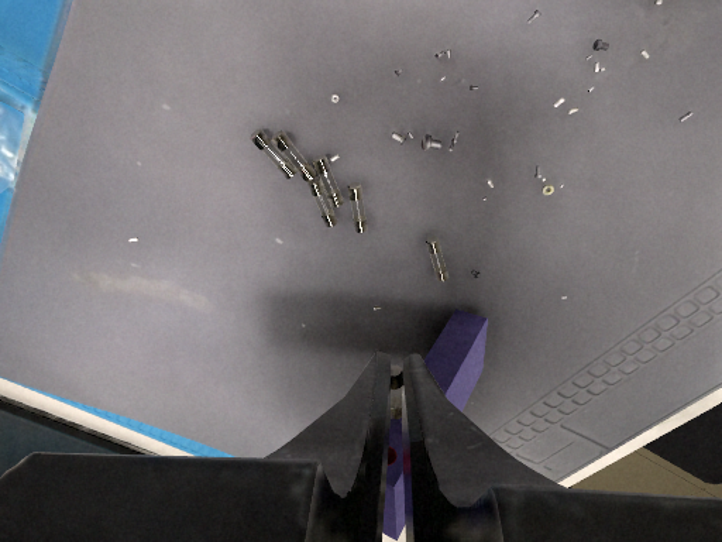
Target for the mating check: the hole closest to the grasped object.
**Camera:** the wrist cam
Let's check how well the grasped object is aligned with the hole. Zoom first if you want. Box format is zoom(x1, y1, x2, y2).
zoom(330, 310, 500, 480)
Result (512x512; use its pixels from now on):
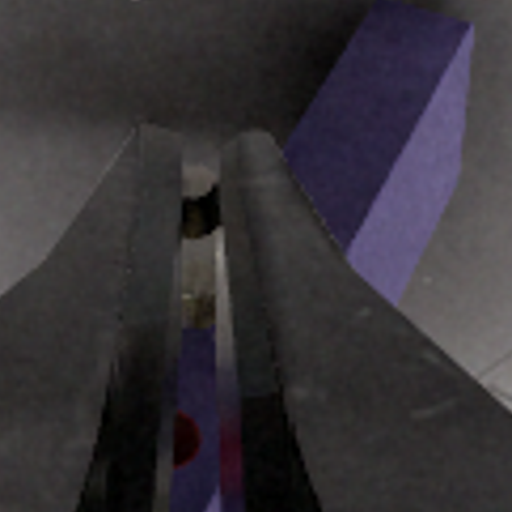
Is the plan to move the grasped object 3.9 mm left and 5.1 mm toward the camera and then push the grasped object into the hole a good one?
Yes. It's already straight, so go ahead.
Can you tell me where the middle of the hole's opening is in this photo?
(166, 438)
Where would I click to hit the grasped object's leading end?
(196, 312)
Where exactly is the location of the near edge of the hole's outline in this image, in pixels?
(167, 467)
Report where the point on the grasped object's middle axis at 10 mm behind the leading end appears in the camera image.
(194, 247)
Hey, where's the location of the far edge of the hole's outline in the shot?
(165, 411)
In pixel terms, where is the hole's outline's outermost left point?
(135, 440)
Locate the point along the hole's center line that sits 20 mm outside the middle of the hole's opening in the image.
(158, 316)
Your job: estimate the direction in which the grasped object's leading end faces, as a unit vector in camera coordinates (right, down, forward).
[0.07, 0.81, 0.58]
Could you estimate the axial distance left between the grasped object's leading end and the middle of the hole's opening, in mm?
14.0
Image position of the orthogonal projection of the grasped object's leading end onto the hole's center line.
(161, 355)
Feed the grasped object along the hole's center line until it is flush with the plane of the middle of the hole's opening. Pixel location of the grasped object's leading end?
(200, 396)
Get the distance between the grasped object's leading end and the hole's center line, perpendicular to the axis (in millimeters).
6.5
